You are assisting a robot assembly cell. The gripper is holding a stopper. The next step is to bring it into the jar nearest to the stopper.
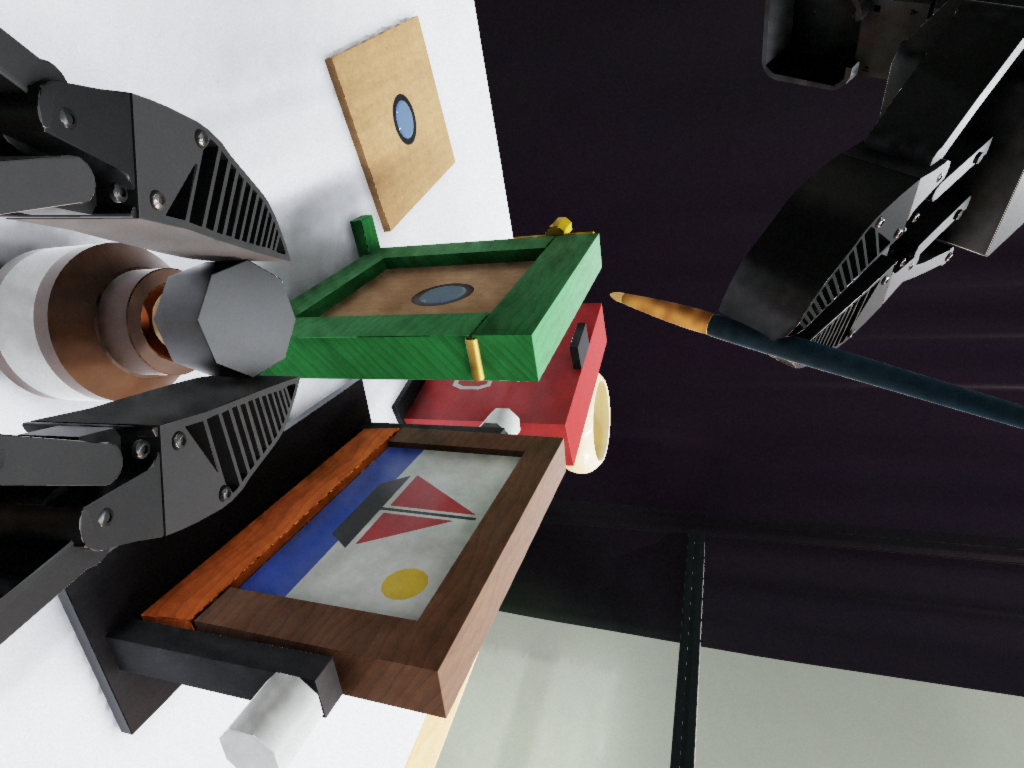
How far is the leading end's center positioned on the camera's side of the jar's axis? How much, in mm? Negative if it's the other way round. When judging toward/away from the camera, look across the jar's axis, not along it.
10.1
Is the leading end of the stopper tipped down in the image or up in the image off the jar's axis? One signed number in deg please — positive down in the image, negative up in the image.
-1
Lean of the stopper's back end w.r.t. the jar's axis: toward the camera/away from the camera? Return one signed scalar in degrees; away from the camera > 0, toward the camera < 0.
-8
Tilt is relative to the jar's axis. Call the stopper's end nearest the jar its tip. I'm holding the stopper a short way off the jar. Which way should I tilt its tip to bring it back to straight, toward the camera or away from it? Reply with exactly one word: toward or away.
toward
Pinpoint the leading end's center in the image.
x=183, y=319
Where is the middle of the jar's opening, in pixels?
x=175, y=322
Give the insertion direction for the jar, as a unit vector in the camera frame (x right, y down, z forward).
[-0.94, -0.01, 0.34]
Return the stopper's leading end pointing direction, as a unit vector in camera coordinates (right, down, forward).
[-0.89, -0.04, 0.46]
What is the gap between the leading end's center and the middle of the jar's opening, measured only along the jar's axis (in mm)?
14.2 mm
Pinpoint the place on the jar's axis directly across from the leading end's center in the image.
x=210, y=321
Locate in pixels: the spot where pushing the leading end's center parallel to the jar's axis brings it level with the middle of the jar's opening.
x=147, y=320
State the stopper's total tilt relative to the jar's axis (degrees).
8°
